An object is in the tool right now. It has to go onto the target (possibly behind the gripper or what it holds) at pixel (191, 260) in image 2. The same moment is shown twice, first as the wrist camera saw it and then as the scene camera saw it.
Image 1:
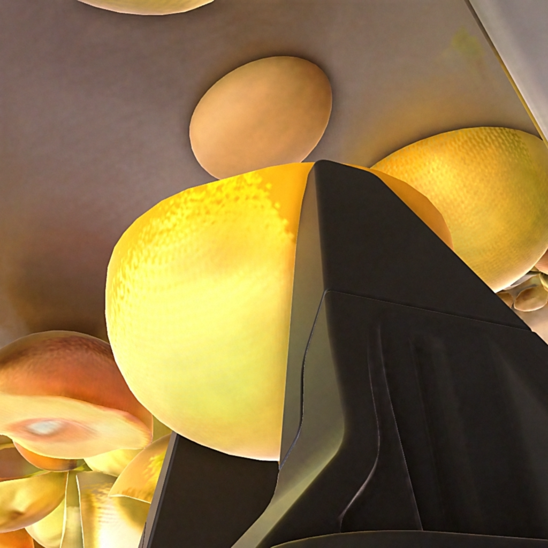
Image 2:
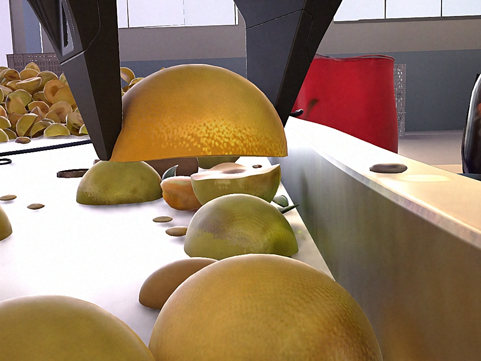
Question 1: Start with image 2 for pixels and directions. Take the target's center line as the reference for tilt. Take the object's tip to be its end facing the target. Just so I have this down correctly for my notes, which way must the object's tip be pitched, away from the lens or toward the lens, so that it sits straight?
Away

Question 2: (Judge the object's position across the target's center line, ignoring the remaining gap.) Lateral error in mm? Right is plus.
3 mm

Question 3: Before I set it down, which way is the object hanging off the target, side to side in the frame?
Right

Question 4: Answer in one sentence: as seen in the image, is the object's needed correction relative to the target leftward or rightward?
Its needed correction is leftward.

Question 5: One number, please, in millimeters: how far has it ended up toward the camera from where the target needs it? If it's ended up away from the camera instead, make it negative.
-3 mm

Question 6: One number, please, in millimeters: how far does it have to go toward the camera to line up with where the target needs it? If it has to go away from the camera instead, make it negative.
+3 mm

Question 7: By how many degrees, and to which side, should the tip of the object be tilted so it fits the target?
2° to the right

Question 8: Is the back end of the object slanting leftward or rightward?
It slants rightward.
